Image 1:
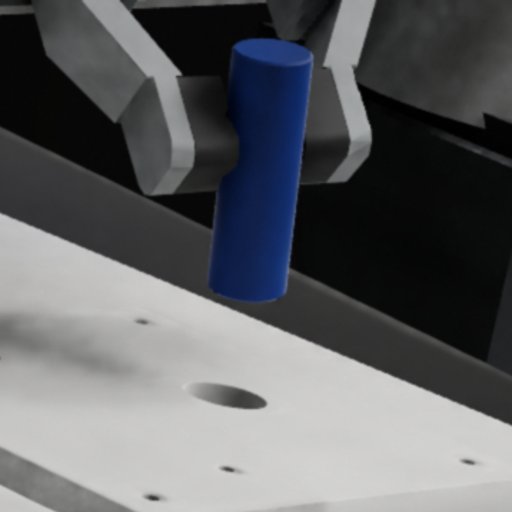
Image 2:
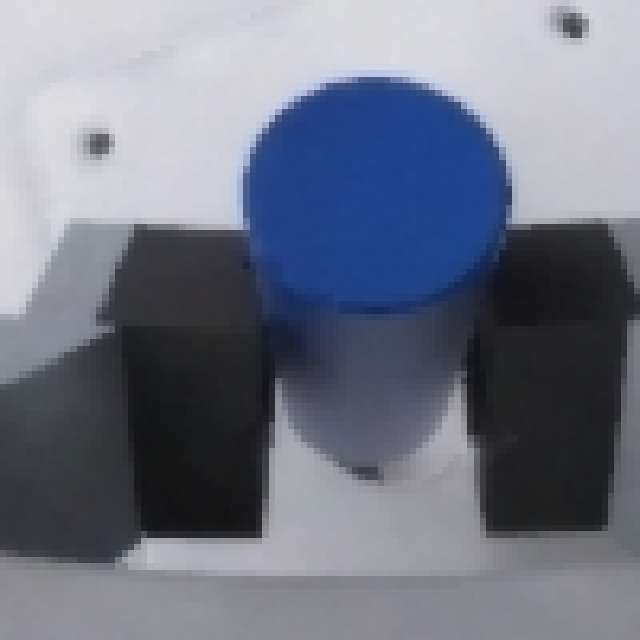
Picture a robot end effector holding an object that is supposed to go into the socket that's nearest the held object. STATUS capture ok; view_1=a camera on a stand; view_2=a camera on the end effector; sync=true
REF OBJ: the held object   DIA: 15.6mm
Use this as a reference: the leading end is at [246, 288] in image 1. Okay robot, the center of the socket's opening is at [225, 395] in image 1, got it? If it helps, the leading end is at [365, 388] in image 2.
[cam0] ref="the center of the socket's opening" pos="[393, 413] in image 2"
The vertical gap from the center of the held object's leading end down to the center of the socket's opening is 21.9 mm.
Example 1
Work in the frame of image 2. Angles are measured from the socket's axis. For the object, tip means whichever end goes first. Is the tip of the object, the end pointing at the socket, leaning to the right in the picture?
No

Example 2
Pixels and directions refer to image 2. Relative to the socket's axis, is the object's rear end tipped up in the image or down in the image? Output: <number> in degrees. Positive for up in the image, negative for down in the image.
5

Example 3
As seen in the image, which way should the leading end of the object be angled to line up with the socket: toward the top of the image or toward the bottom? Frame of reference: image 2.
top

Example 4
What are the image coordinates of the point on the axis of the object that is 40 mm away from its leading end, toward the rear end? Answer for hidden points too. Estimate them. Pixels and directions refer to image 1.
[268, 95]

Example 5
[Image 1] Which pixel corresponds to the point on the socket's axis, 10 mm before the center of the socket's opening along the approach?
[235, 346]

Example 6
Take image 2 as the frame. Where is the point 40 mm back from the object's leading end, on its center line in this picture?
[374, 242]

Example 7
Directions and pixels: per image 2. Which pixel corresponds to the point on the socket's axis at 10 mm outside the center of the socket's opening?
[381, 401]

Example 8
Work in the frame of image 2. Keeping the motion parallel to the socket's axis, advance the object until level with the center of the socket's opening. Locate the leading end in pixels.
[393, 417]

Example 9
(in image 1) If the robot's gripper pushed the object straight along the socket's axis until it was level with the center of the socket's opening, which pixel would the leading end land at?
[224, 394]
